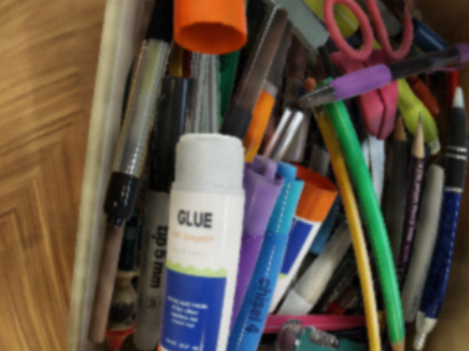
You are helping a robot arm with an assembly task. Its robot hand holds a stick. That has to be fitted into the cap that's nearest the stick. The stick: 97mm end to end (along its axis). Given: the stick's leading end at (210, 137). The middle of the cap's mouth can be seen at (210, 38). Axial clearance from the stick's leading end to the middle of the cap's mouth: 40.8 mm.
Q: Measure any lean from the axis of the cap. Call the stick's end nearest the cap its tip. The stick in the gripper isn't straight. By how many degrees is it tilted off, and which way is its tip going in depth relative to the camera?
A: 8.3°, tip toward the camera
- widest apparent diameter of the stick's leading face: 63 px
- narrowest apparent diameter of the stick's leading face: 8 px
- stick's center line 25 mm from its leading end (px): (208, 206)
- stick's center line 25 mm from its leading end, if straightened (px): (208, 206)
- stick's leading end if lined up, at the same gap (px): (210, 137)
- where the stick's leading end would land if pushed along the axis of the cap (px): (210, 39)
